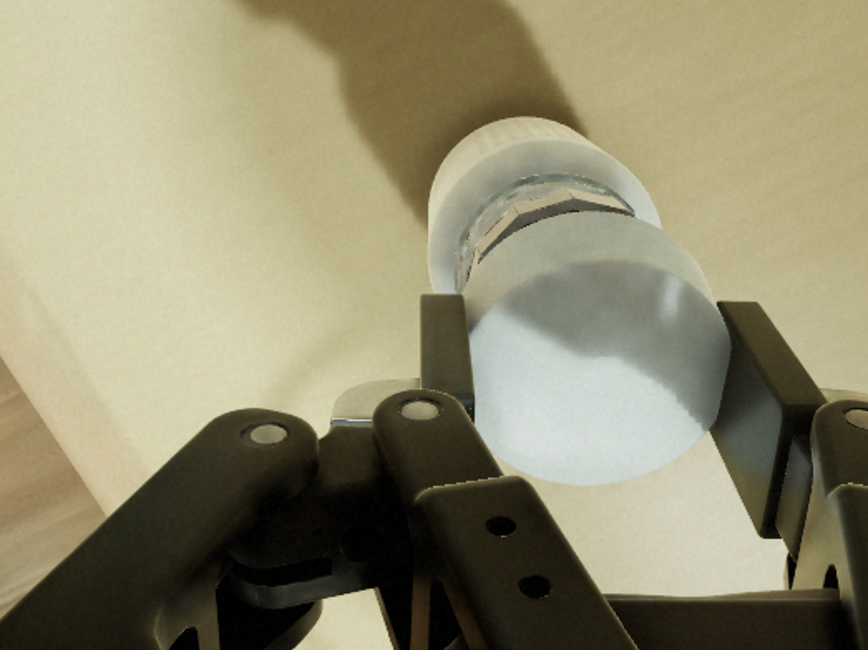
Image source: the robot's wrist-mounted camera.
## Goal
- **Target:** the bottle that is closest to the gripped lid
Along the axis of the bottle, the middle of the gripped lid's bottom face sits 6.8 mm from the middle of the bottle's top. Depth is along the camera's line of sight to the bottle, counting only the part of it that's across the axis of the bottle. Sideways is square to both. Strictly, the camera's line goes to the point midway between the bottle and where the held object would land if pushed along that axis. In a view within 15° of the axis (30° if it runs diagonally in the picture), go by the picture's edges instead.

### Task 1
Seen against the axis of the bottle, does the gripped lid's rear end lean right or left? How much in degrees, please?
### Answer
left, 8 deg

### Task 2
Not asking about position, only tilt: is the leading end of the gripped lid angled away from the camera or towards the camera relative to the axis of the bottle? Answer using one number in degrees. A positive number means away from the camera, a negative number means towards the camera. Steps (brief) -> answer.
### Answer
Leading end at [582, 325]
10 mm back along its center line: [590, 358]
If it were straight, that would be at [592, 343]
The difference has a component of 13.1 px away from the camera
At about 5.75 px/mm, that's 13.1 / 5.75 = 2.3 mm
Its rear end leans asin(2.3 / 10) = 13° that way, so its leading end points towards the camera
Answer: -13

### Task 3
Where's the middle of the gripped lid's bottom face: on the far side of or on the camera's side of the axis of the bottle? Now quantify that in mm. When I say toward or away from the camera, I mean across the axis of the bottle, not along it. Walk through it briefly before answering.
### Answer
Leading end at [582, 325], bottle at [574, 304]
Gap along the axis ≈ 6.8 mm
Pushed straight on, it lands at [577, 314]
Its miss has a component of 10.6 px away from the camera
Scale that way ≈ 5.31 px/mm
Offset = 10.6 / 5.31 = 2.0 mm
Answer: far side, 2.0 mm

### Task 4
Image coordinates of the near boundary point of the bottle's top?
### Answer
[525, 211]

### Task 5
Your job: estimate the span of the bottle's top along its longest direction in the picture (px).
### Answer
215 px

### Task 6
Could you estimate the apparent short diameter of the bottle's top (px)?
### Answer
200 px

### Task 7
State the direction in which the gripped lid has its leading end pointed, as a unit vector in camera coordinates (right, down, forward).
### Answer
[-0.01, -0.50, 0.86]

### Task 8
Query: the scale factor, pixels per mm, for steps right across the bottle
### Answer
5.6
